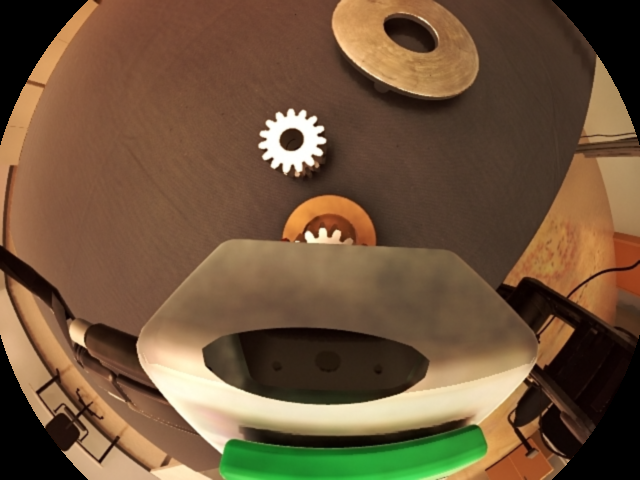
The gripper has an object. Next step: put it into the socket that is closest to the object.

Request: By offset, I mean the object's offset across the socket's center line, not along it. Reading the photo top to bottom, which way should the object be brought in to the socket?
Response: Toward the top
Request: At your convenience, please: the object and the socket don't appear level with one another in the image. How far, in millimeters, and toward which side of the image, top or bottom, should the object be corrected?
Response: Toward the top, 2.9 mm
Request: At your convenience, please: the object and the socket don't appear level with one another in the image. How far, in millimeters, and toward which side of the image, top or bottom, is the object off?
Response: Toward the bottom, 2.9 mm
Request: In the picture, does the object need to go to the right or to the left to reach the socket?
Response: It needs to go to the right.
